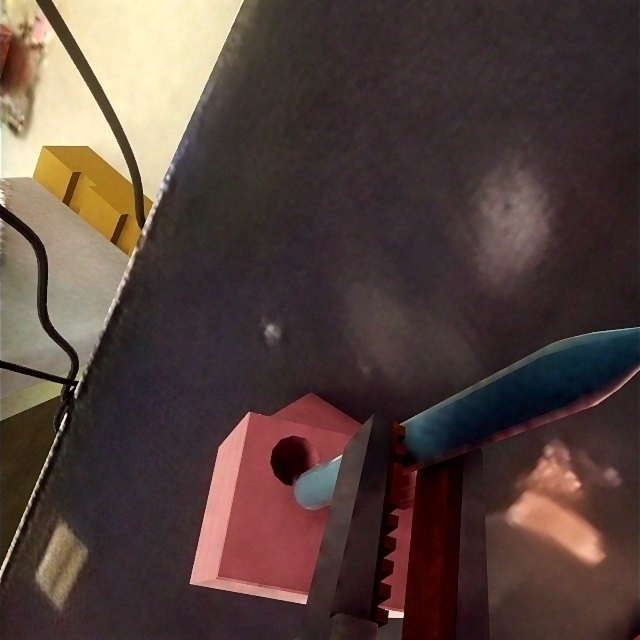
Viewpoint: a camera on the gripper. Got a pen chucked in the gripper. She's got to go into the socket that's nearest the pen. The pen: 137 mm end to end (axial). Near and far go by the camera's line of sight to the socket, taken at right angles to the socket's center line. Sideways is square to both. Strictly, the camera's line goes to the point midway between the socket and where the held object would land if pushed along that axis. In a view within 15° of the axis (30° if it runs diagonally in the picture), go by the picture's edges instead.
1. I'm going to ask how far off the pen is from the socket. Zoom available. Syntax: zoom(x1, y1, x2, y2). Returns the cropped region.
zoom(200, 390, 410, 600)
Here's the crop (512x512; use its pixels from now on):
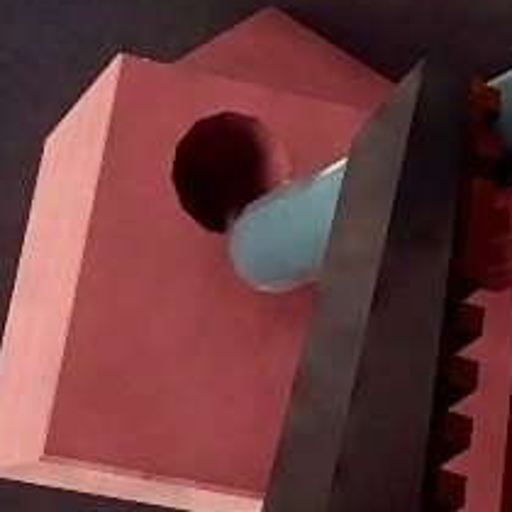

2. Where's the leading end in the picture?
(270, 246)

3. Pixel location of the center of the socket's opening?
(232, 173)

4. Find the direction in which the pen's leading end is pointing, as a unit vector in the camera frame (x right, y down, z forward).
[-0.31, 0.35, 0.88]

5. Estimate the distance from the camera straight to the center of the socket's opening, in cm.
21.2 cm

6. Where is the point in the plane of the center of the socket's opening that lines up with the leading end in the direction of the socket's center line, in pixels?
(254, 254)

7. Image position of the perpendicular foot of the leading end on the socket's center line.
(247, 162)

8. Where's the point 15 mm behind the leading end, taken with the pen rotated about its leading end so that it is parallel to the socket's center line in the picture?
(309, 227)

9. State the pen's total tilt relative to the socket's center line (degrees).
0.8 degrees
